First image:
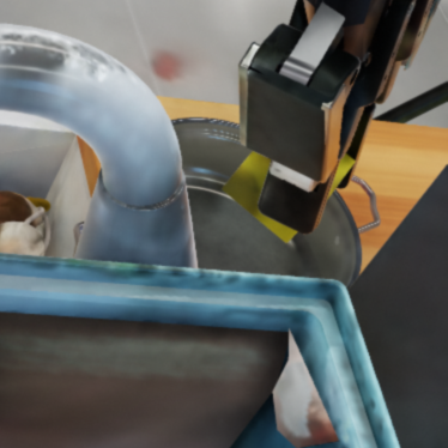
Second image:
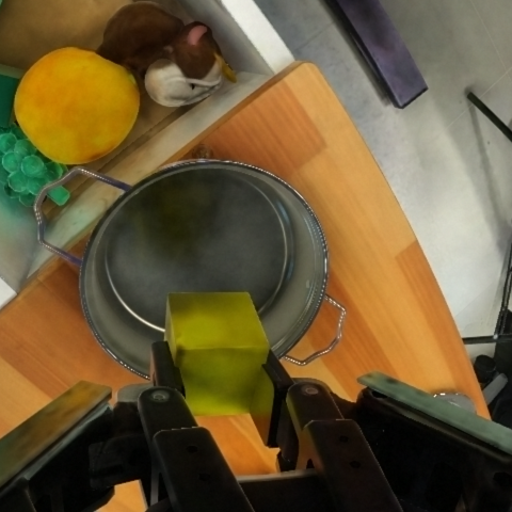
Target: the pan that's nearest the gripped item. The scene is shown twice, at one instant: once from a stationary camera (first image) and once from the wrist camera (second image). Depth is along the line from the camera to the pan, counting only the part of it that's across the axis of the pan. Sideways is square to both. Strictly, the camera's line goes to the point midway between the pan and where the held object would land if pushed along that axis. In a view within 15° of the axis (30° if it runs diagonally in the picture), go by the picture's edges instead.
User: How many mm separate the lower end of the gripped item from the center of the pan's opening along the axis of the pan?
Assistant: 18.6 mm

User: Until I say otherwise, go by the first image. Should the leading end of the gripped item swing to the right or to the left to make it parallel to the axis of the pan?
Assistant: right

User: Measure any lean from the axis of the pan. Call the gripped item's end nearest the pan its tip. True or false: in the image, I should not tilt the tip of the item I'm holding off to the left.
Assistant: True

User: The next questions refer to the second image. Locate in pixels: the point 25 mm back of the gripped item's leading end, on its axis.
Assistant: [216, 376]

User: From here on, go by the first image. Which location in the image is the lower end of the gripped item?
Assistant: [268, 197]

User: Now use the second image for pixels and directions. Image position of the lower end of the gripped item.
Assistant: [204, 326]

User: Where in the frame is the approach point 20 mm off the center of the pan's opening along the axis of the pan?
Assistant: [219, 313]

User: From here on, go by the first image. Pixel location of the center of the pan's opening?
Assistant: [240, 213]

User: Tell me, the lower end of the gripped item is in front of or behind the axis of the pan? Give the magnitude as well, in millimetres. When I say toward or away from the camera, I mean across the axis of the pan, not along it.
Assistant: in front, 5.2 mm

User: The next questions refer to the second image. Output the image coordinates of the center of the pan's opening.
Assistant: [209, 287]

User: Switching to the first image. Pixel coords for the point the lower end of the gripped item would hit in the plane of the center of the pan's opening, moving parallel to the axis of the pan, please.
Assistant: [249, 229]

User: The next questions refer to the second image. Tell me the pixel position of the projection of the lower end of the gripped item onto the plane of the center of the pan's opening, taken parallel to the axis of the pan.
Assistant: [196, 301]
